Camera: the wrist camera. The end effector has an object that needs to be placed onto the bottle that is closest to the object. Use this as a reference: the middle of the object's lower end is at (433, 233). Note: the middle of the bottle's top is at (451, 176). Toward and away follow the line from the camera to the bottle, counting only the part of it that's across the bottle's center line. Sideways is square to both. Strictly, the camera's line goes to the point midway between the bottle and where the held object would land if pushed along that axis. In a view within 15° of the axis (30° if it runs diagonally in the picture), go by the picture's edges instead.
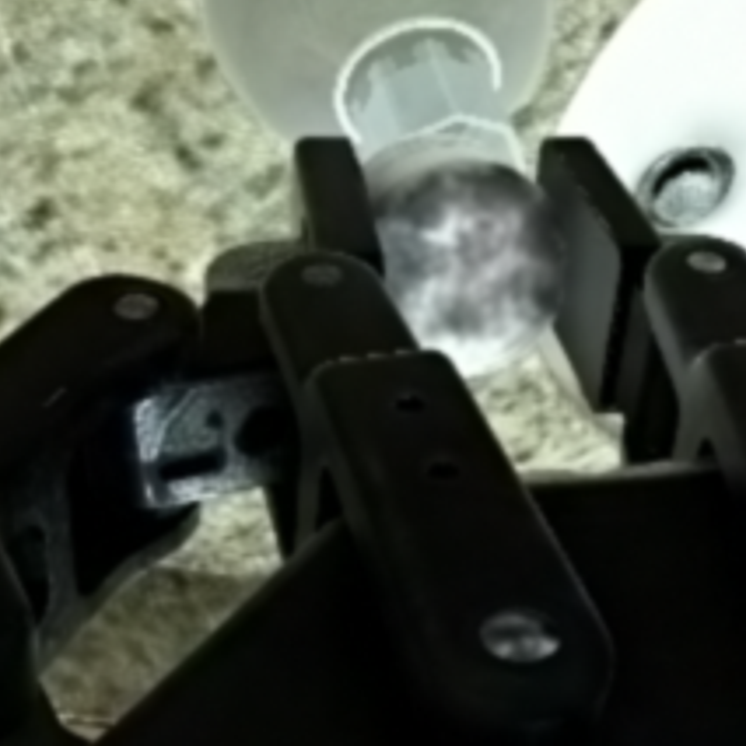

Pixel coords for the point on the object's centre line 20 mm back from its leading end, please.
(461, 271)
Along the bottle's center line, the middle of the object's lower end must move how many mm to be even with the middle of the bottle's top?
11.3 mm
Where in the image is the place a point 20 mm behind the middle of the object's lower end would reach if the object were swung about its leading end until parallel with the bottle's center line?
(468, 337)
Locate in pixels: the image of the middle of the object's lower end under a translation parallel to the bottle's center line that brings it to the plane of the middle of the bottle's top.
(416, 182)
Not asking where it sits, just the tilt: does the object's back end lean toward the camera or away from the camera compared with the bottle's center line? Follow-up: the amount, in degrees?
toward, 29 degrees
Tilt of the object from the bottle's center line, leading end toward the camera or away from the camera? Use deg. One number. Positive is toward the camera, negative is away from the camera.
-29
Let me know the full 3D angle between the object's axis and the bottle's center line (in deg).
29 degrees
